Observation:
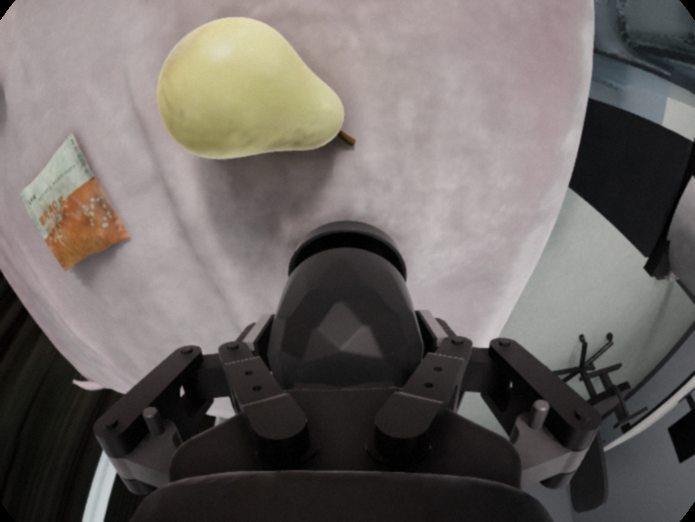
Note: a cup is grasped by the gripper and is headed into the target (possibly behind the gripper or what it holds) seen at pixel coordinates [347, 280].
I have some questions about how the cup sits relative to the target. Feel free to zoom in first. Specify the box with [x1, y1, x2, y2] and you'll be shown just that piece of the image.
[230, 140, 530, 440]
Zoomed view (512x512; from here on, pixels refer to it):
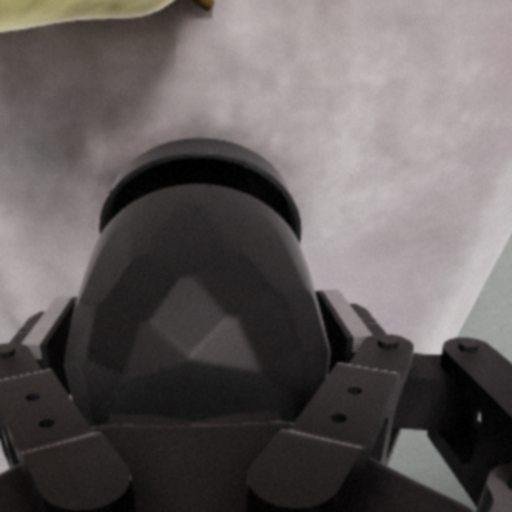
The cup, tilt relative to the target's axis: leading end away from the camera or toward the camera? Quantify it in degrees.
Away, 15 degrees
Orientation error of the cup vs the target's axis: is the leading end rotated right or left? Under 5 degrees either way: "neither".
neither
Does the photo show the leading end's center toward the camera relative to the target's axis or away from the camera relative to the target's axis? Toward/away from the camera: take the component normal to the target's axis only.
Toward
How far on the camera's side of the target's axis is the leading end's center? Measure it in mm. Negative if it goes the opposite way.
+9.0
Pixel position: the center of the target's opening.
(199, 240)
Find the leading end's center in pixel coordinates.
(197, 287)
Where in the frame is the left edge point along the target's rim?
(104, 236)
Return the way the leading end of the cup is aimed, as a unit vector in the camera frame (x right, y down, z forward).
[0.00, -0.38, 0.92]
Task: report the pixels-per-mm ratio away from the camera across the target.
1.8
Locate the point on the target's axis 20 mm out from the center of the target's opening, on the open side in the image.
(198, 275)
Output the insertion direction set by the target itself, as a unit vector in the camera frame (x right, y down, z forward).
[0.02, -0.61, 0.79]
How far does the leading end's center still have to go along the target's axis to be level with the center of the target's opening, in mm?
34.8 mm
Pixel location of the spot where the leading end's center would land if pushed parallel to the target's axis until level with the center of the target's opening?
(199, 223)
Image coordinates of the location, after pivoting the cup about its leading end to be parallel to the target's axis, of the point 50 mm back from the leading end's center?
(193, 417)
